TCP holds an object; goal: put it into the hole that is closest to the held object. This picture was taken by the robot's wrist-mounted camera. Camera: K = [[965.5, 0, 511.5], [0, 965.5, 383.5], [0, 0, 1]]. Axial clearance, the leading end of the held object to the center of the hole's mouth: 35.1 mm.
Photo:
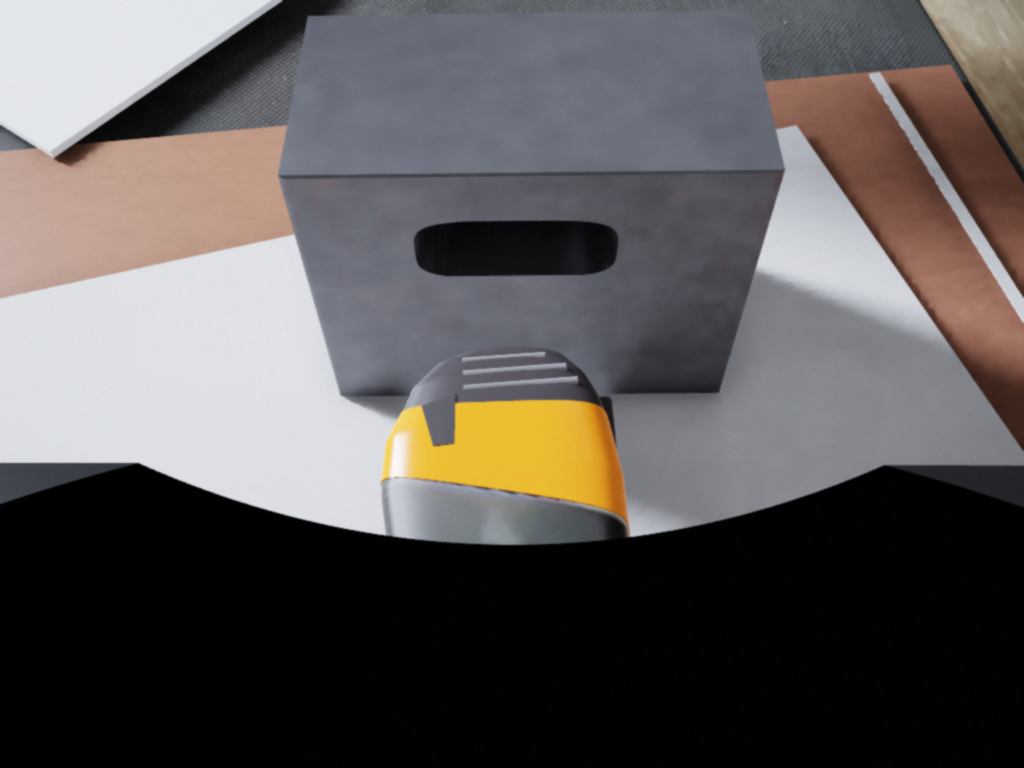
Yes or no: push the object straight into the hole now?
No. Turn the object 8° clockwise, as seen from its back end. Move the object 3.1 mm right and 3.9 mm away from the camera. Then slide it straight in.
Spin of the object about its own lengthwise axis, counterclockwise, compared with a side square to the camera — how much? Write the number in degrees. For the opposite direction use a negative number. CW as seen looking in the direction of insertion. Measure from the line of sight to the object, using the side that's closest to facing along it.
9
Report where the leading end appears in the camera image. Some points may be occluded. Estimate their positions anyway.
(502, 364)
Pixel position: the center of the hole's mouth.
(516, 249)
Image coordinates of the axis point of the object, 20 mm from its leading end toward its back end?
(503, 447)
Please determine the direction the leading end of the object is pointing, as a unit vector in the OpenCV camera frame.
[-0.02, -0.81, 0.58]
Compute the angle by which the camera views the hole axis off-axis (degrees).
48
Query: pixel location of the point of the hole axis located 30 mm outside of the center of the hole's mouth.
(517, 355)
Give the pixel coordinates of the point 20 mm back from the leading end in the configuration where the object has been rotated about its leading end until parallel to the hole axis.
(502, 448)
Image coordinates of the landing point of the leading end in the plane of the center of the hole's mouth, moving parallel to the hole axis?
(502, 237)
